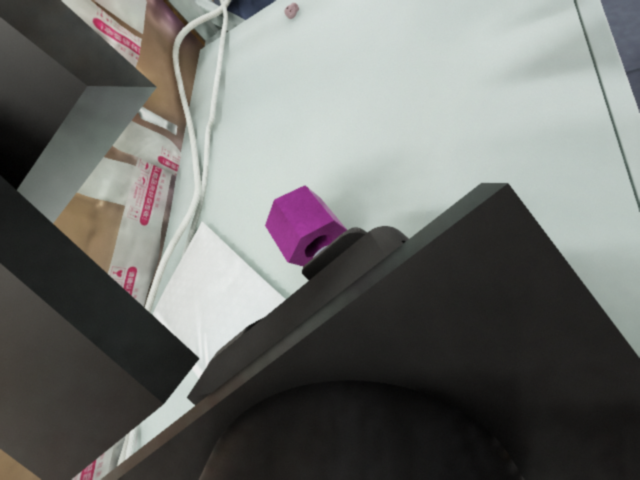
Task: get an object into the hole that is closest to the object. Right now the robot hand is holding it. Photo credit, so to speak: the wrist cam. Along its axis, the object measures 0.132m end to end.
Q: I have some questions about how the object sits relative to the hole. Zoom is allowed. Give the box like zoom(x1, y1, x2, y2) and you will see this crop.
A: zoom(280, 210, 380, 310)
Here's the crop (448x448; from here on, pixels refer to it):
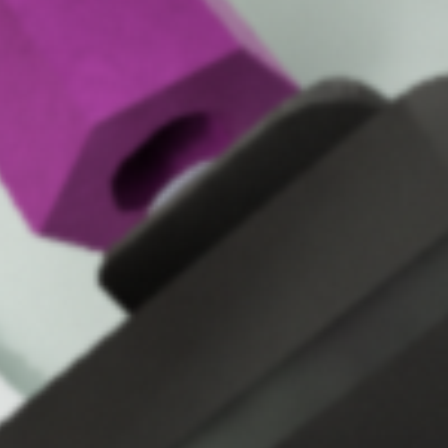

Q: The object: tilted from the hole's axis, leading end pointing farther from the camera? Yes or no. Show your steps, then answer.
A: If it were straight, the object would be seen about 64° from end-on
It's seen about 71° from end-on
Its tail end leans 71 - 64 = 7° farther from the camera, so its leading end points closer to the camera
Final answer: no

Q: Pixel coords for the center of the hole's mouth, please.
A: (174, 161)

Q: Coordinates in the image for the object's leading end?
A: (186, 182)

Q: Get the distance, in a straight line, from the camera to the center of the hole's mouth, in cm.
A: 15.1 cm

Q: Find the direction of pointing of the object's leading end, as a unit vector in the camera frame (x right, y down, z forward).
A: [-0.55, -0.76, 0.36]

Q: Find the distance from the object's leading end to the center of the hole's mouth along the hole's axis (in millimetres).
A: 3.7 mm

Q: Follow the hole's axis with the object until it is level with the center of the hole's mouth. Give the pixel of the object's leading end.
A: (172, 163)
